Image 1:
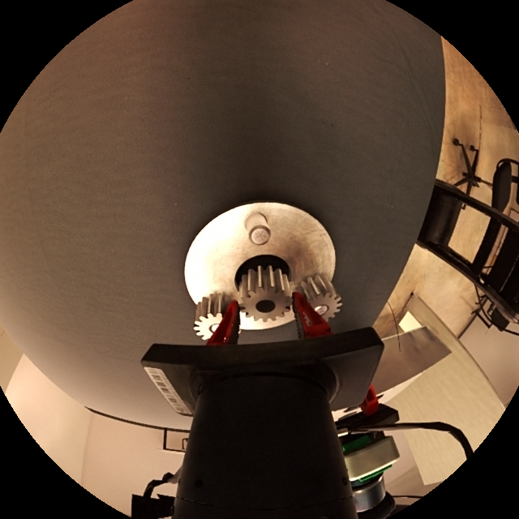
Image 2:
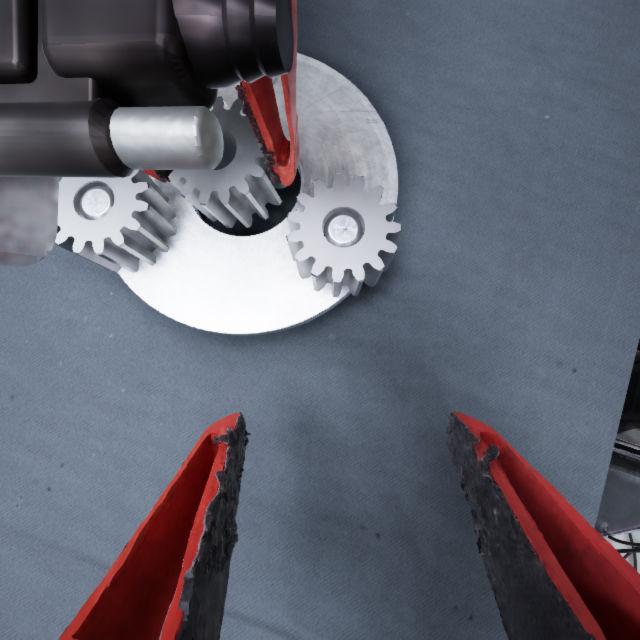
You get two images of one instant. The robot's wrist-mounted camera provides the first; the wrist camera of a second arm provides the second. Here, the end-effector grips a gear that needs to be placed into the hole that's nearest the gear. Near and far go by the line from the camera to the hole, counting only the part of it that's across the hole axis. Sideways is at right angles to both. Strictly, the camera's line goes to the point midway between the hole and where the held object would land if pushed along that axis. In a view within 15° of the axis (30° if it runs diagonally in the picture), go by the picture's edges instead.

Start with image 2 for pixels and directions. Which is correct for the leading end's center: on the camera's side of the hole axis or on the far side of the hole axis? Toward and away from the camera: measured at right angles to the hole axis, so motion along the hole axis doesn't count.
camera's side

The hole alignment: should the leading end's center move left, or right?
right

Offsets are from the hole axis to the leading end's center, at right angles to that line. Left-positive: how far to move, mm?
-1.5 mm

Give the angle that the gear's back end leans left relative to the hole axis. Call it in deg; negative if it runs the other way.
7.4
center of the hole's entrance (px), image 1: (263, 279)
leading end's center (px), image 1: (264, 284)
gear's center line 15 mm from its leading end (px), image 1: (264, 296)
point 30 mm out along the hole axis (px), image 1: (269, 302)
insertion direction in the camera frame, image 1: [-0.13, -0.51, 0.85]
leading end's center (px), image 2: (240, 181)
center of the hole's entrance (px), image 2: (244, 181)
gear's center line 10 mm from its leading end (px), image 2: (232, 170)
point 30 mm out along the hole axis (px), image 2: (226, 140)
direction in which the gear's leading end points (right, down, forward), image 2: [0.14, 0.09, 0.99]
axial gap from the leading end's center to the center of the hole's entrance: 4.0 mm
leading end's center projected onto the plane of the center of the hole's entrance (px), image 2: (243, 186)
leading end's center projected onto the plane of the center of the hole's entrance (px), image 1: (263, 281)

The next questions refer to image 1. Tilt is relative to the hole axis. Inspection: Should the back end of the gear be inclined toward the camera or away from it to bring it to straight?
The back end should be inclined 2.9° toward the camera.

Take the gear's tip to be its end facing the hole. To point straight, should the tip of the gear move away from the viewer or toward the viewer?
away
